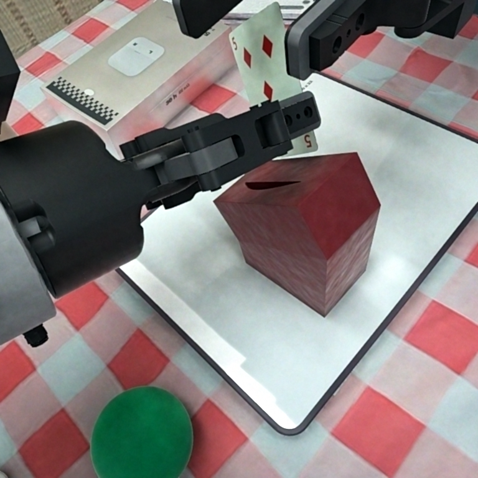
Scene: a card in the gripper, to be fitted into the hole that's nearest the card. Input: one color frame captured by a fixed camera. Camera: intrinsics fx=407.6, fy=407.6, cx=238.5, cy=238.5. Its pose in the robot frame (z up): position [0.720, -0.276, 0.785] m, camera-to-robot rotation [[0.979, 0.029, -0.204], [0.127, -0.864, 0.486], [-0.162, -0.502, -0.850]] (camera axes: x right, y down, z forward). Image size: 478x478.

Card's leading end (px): [289, 156]
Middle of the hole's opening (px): [266, 185]
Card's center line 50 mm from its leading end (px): [266, 80]
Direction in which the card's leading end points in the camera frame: [0.32, 0.91, 0.27]
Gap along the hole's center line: 0.4 cm
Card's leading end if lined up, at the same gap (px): [263, 180]
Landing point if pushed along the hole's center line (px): [291, 160]
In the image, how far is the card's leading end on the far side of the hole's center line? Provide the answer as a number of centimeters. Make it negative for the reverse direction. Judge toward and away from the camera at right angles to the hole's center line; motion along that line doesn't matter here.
1.8
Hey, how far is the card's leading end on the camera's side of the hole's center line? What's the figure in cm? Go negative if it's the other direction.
-1.8
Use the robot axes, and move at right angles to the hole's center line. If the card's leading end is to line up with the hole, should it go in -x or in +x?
-x
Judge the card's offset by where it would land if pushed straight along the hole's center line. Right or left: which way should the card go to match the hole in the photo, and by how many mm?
Left, 23 mm
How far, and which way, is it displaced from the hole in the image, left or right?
23 mm right
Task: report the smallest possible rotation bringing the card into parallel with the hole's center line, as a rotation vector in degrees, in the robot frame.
[11, -5, 9]
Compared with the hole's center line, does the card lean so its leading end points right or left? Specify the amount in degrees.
Left, 12°
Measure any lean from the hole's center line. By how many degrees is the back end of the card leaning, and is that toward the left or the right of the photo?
12°, toward the right.
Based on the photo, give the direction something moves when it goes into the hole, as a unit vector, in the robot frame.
[0.43, -0.41, -0.81]
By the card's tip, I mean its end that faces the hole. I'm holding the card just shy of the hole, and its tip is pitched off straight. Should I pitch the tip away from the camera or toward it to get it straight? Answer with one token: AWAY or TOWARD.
AWAY
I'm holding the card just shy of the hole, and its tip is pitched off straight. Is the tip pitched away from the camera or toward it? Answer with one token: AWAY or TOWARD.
TOWARD
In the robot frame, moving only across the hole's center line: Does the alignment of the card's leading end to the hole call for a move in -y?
Yes
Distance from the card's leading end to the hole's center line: 2.9 cm
